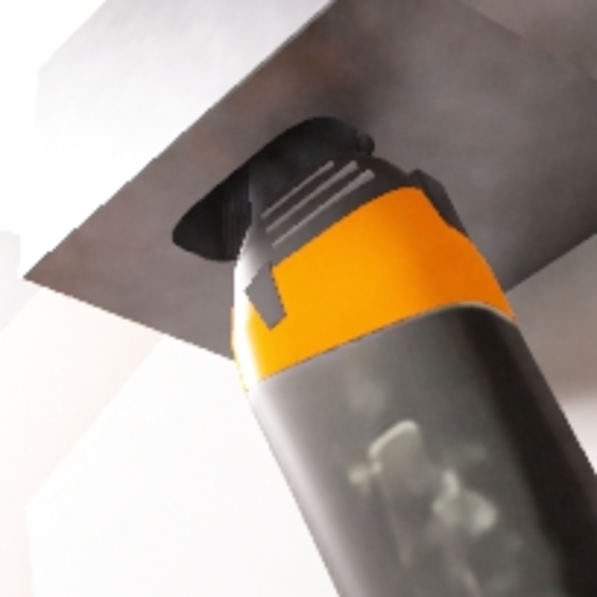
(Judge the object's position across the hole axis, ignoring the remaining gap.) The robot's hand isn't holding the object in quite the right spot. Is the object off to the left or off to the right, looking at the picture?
It's off to the right.
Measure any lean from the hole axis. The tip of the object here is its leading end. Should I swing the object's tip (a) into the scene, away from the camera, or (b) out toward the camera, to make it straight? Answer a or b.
b
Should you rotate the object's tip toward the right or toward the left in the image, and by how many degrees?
Toward the right, 12°
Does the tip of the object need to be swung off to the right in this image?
Yes.
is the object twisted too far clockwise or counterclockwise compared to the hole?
clockwise
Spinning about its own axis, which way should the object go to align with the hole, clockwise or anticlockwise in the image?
It should go anticlockwise.
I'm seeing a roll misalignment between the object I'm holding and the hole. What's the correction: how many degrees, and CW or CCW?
9° CCW
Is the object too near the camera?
Yes
